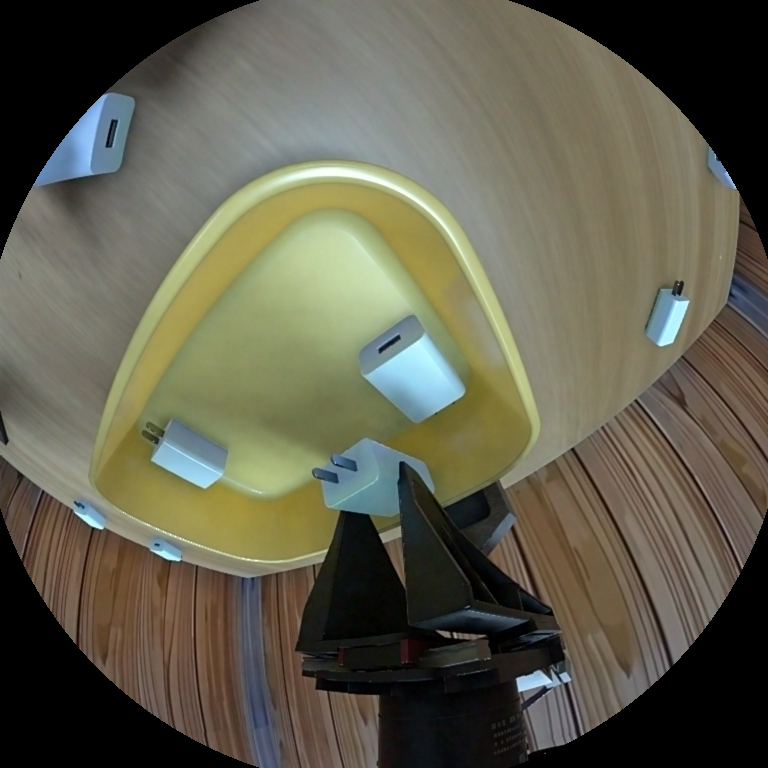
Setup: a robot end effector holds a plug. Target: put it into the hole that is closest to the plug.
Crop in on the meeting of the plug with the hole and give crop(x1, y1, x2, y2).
crop(280, 400, 520, 640)
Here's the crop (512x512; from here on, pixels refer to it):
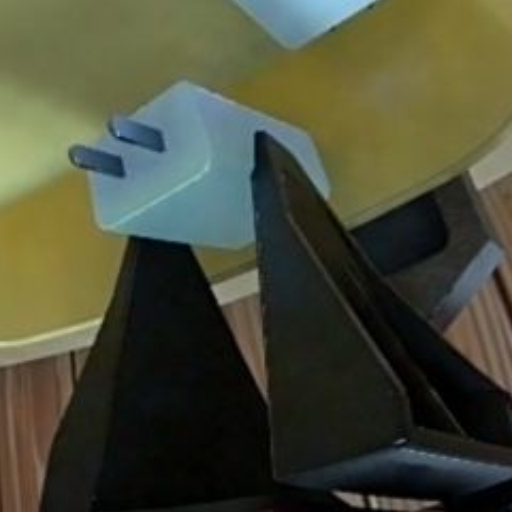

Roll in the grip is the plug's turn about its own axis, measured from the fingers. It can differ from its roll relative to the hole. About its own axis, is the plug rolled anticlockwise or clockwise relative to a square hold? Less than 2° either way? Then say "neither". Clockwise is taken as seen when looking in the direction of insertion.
neither

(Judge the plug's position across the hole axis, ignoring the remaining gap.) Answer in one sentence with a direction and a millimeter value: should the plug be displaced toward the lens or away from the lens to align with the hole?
It should be displaced 15.4 mm toward the lens.

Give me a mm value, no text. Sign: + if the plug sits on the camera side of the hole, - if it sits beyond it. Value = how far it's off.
-15.4

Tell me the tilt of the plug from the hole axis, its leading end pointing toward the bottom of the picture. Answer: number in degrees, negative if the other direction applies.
-8

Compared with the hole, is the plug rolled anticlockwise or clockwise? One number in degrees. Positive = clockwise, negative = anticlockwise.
-2

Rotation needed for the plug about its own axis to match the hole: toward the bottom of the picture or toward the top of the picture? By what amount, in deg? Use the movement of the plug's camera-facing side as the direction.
2° down

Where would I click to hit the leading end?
(267, 191)

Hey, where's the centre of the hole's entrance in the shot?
(380, 234)

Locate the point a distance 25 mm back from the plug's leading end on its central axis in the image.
(208, 176)

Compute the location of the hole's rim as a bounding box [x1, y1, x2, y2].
[312, 167, 454, 298]

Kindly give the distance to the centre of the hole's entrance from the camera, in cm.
19.7 cm

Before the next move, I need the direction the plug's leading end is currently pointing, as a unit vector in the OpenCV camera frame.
[0.62, 0.42, 0.66]

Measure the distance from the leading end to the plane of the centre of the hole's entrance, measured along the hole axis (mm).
44.9

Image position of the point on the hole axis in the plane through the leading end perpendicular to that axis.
(317, 200)

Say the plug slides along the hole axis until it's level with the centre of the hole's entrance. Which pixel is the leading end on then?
(337, 226)

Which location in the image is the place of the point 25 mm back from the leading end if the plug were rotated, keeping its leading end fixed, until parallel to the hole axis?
(214, 162)

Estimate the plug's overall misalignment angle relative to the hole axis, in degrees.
8
